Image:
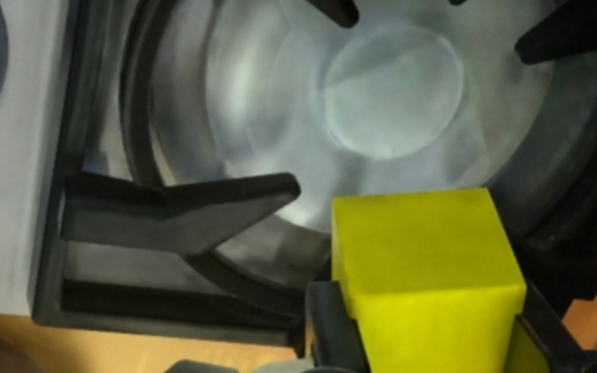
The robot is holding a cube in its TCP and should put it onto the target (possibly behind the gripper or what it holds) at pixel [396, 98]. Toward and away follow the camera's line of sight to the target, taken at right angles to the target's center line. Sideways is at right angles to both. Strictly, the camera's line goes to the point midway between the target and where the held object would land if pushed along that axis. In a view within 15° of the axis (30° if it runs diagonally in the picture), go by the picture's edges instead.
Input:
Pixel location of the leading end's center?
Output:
(405, 252)
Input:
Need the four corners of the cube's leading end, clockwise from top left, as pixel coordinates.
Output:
(331, 195), (487, 185), (471, 303), (331, 312)
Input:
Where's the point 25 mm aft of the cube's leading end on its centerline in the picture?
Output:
(427, 339)
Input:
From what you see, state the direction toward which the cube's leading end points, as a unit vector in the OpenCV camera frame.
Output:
[-0.04, -0.66, 0.75]
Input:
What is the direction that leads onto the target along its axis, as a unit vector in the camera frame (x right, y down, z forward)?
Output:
[-0.19, -0.60, 0.77]
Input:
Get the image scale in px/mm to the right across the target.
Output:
4.9
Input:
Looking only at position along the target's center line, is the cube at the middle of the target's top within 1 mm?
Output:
No
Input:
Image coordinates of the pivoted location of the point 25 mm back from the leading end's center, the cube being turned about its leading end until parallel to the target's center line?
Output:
(450, 332)
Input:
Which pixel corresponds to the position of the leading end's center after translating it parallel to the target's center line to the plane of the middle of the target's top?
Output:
(361, 175)
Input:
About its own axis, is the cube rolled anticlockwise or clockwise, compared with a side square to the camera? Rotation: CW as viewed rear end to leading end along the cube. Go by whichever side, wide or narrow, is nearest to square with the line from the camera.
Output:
Clockwise
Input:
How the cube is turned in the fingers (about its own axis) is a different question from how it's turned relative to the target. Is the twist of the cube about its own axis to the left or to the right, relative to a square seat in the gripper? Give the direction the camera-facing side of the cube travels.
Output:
Left
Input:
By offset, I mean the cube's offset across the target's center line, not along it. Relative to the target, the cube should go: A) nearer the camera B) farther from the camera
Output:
A
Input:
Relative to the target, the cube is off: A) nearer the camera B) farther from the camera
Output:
B
